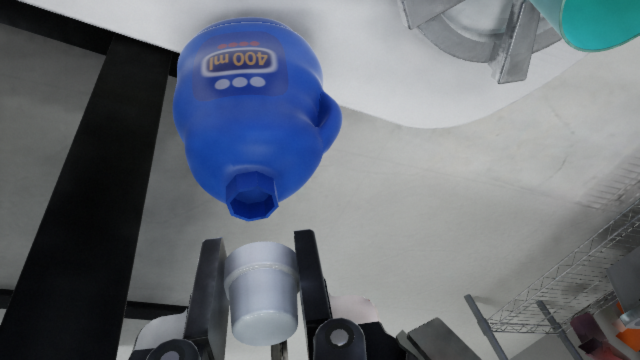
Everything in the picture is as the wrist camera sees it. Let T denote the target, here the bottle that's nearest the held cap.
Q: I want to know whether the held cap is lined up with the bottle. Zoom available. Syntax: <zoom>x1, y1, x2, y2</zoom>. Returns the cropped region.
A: <zoom>90, 100, 350, 360</zoom>
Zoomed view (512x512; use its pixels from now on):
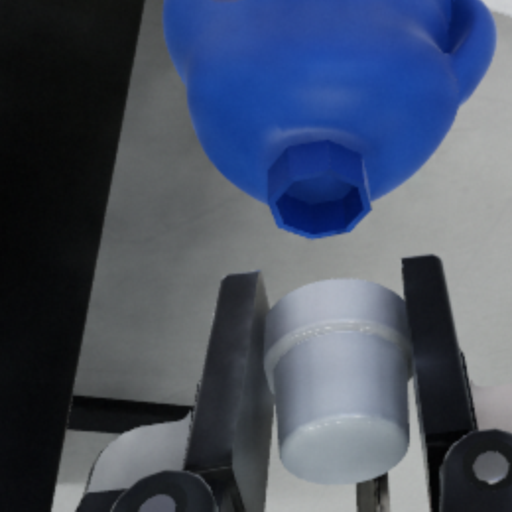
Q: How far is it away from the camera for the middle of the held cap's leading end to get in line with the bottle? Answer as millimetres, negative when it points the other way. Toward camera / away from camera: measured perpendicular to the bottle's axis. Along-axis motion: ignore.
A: 0
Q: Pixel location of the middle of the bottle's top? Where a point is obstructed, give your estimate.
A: (320, 206)
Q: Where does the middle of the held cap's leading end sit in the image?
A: (338, 325)
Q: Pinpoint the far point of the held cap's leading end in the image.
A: (340, 369)
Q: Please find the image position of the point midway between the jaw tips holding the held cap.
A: (338, 309)
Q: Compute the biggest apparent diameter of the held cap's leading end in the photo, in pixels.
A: 149 px
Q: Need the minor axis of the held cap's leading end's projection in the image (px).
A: 93 px
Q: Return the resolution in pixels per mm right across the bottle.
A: 5.3
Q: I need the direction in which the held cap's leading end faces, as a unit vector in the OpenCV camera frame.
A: [-0.15, -0.65, 0.75]
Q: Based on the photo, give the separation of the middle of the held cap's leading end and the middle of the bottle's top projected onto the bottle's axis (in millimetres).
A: 27 mm
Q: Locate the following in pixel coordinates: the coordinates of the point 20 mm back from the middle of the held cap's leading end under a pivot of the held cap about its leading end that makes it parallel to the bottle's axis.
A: (344, 437)
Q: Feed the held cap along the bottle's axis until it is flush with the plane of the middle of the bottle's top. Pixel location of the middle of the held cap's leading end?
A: (331, 206)
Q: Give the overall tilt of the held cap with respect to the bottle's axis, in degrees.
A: 4°
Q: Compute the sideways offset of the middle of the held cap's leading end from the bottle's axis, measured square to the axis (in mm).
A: 2 mm
